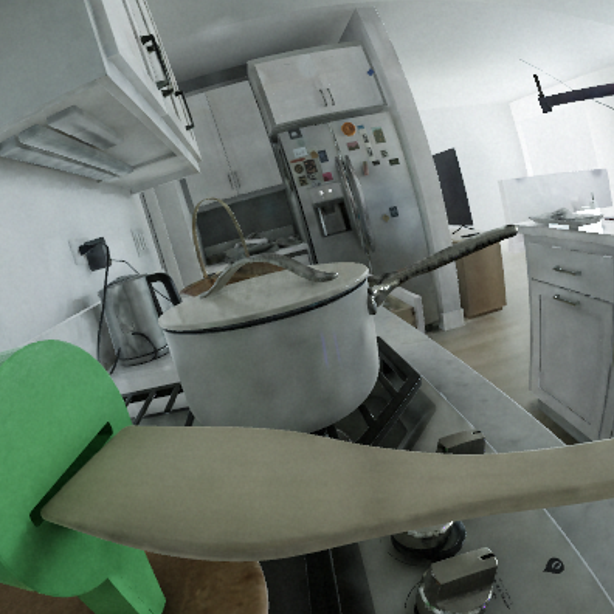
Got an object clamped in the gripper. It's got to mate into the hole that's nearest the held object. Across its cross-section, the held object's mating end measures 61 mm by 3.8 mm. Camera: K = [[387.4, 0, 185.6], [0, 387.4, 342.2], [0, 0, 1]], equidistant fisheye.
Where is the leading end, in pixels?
(85, 466)

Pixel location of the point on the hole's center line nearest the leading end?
(85, 467)

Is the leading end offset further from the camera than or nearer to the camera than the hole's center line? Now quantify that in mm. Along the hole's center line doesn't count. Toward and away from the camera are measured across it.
0.3 mm nearer

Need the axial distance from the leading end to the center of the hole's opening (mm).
4.3

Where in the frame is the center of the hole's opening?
(76, 468)

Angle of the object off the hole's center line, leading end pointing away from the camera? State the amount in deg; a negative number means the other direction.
2

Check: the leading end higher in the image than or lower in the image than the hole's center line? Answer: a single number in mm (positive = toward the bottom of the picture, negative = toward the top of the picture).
-0.5

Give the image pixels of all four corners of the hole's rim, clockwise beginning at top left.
(108, 420), (113, 432), (36, 529), (27, 515)

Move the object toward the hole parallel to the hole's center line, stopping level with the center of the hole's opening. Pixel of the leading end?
(76, 466)

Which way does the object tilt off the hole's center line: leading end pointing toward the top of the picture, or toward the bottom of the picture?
up

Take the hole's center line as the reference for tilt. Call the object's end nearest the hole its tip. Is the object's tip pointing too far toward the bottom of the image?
No

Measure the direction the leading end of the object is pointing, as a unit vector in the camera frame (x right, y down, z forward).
[-0.90, 0.05, 0.43]

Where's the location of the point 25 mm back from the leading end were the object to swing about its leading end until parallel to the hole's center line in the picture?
(142, 463)

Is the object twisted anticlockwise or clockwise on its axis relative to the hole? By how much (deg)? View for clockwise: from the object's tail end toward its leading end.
1° clockwise

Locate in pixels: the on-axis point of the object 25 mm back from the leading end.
(141, 475)
